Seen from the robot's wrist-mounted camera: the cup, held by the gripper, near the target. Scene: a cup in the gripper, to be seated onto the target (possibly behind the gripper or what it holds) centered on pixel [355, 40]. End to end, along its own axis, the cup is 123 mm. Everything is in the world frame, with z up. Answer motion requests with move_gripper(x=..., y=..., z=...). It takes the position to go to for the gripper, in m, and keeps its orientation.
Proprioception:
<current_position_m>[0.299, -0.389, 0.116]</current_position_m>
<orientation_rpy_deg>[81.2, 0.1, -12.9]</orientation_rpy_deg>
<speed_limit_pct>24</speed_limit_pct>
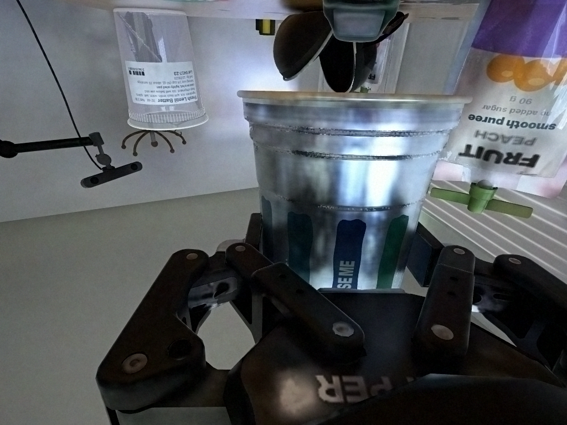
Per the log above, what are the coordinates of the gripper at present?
[0.299, -0.389, 0.116]
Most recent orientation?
[81.2, 0.1, -12.9]
